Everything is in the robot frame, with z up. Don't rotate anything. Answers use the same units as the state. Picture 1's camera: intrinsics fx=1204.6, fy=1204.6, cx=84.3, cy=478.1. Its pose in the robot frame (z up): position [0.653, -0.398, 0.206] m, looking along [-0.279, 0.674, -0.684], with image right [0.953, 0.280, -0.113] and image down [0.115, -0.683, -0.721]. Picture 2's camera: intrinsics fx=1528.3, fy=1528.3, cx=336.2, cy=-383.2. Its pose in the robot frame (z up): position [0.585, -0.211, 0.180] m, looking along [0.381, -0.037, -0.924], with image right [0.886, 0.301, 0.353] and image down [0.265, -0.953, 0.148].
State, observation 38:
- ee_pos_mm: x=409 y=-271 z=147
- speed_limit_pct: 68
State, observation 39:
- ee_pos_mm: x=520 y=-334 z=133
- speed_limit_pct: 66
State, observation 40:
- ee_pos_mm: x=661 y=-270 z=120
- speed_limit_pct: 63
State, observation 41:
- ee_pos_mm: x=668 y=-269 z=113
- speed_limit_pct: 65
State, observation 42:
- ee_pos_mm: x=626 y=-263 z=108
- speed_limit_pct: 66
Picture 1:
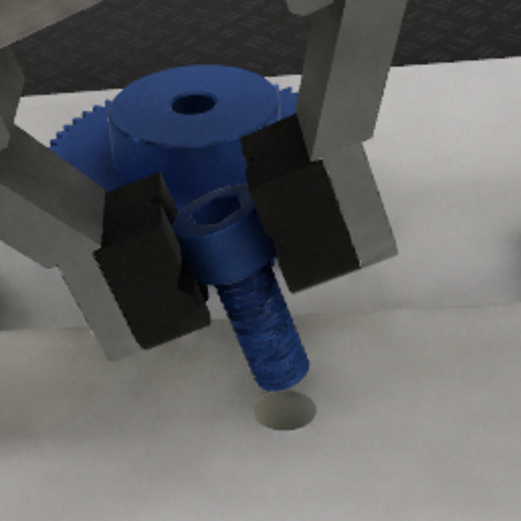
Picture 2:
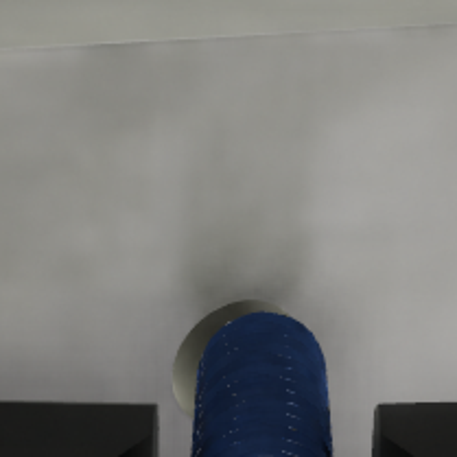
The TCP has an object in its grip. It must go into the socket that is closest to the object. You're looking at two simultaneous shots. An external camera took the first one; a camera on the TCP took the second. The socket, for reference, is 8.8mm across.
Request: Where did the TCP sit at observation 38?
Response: x=409 y=-271 z=147
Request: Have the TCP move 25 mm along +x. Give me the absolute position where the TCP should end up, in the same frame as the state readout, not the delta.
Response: x=651 y=-263 z=108
